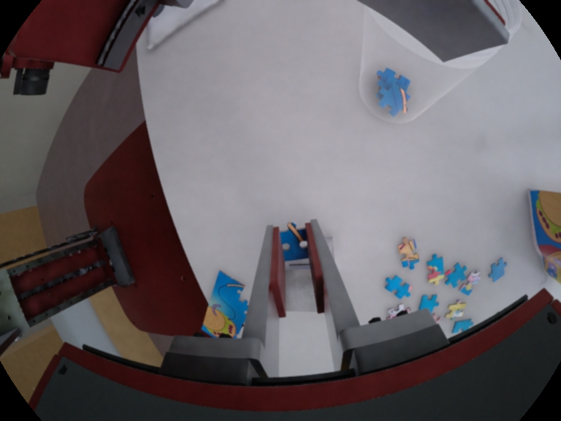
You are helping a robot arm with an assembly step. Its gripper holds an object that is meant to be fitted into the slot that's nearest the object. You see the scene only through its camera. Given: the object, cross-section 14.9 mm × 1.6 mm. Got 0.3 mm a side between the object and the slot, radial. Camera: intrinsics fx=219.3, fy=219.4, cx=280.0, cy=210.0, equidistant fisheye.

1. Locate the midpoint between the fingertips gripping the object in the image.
(294, 242)

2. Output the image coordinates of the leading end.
(296, 259)

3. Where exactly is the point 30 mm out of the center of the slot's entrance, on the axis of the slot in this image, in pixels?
(294, 213)

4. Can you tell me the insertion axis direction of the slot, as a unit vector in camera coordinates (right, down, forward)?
[0.15, 0.98, 0.14]

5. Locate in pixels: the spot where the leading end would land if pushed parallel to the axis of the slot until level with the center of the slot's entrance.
(297, 265)

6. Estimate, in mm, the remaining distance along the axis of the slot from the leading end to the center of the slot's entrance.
4 mm

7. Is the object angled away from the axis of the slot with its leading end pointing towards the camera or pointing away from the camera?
away

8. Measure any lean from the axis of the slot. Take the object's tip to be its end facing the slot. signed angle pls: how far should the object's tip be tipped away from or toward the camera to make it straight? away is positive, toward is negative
-20°

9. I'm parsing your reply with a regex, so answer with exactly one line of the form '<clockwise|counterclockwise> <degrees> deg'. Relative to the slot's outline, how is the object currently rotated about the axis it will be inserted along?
counterclockwise 15 deg

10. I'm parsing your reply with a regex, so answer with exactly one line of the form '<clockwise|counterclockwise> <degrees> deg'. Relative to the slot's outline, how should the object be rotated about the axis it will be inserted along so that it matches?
clockwise 15 deg

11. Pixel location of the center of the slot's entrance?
(301, 264)

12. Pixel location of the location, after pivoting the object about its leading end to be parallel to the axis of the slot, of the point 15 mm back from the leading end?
(293, 234)

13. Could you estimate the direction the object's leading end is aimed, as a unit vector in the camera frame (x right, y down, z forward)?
[0.15, 0.88, 0.46]
